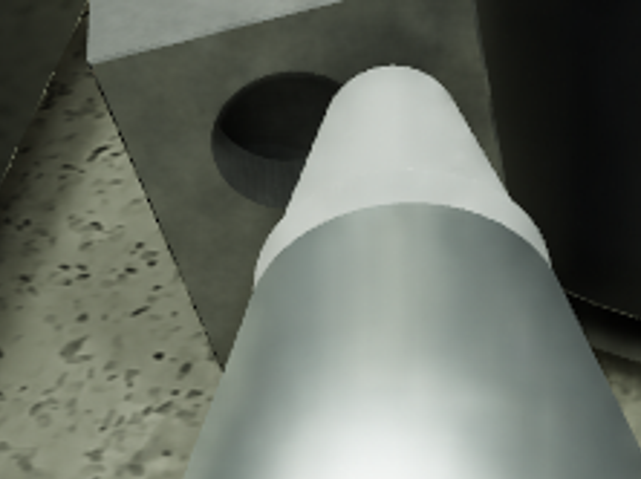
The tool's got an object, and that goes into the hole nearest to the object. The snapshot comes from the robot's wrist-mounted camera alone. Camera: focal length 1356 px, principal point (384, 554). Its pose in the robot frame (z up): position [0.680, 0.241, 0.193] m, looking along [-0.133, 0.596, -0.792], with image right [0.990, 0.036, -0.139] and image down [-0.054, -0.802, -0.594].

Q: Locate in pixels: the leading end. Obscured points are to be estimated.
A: (390, 113)
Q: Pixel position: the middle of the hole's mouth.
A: (293, 143)
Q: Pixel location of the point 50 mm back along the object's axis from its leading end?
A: (407, 366)
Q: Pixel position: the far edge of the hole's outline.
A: (305, 209)
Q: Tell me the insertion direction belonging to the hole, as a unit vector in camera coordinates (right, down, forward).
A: [-0.10, -0.79, 0.61]
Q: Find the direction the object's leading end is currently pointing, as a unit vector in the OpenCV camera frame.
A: [-0.03, -0.79, 0.61]
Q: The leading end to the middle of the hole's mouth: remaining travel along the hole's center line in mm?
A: 5.8 mm
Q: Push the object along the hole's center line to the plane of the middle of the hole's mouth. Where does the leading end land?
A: (386, 89)
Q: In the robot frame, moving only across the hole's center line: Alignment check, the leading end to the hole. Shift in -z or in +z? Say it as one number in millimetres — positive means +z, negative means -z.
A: -6.0
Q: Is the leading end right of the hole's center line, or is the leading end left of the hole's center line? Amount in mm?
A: right, 14.4 mm
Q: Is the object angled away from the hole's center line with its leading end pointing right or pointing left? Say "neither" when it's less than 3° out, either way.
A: right
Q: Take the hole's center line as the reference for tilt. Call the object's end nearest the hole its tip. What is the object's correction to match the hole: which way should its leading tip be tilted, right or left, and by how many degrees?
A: Left, 4 degrees
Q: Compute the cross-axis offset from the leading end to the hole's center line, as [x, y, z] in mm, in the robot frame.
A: [-14.5, -2.1, -6.0]
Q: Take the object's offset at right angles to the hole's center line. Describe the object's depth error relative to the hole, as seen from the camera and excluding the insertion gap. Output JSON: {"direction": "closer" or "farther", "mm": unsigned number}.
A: {"direction": "closer", "mm": 6.6}
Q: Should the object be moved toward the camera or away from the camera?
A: away from the camera
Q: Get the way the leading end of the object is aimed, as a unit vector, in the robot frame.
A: [-0.07, 1.00, -0.01]
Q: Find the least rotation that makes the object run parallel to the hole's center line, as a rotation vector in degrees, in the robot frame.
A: [0, 0, 4]
